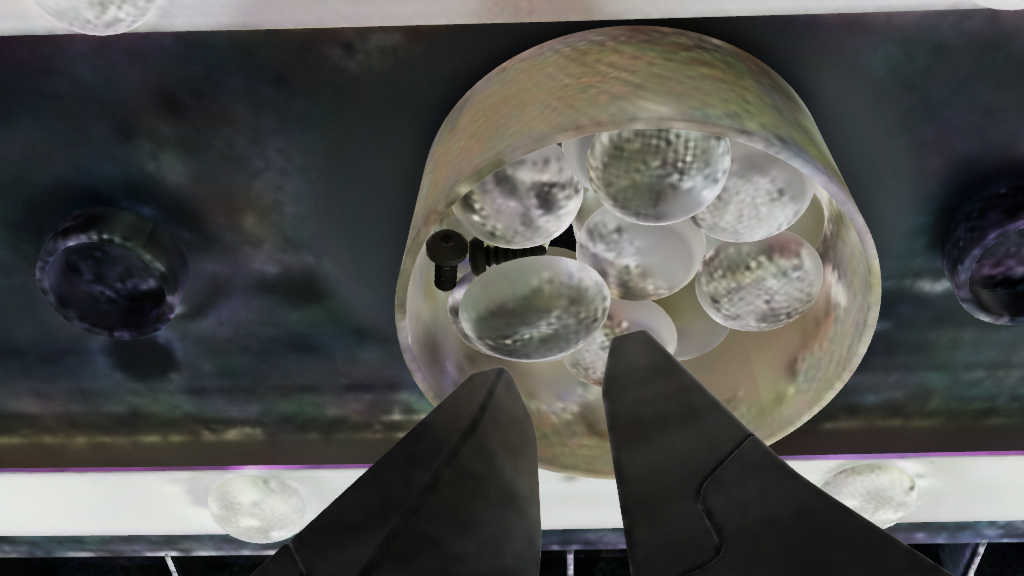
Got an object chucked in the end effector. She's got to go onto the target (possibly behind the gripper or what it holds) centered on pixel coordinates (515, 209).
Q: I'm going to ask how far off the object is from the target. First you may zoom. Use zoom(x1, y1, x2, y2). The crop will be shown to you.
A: zoom(410, 130, 720, 440)
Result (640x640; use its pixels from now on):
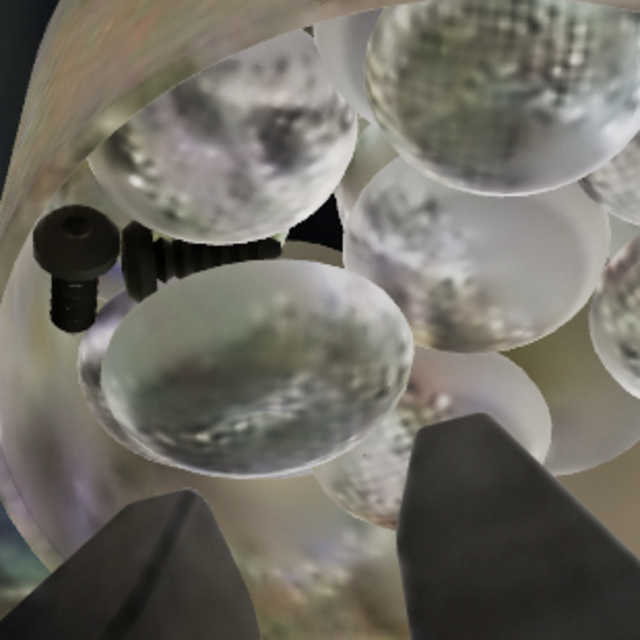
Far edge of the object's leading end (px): (249, 440)

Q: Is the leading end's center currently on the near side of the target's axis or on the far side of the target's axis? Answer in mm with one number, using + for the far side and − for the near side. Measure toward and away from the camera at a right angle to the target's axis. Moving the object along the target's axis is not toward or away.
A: 0.6

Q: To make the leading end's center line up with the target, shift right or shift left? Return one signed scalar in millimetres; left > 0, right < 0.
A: 2.1

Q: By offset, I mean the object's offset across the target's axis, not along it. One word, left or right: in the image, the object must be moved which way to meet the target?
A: left

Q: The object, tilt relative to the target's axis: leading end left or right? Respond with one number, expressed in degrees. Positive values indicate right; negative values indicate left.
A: -7
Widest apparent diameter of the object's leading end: 314 px
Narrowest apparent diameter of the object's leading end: 181 px

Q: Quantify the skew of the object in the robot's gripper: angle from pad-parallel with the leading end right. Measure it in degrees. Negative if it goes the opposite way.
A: -1
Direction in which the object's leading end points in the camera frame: [-0.10, -0.80, 0.59]
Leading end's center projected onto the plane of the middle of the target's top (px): (255, 172)

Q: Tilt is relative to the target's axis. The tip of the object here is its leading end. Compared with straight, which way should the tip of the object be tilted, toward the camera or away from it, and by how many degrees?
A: Away from the camera, 13°

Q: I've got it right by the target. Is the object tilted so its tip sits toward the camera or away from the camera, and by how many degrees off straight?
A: Tip toward the camera, 13°
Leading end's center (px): (255, 353)
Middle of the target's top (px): (217, 163)
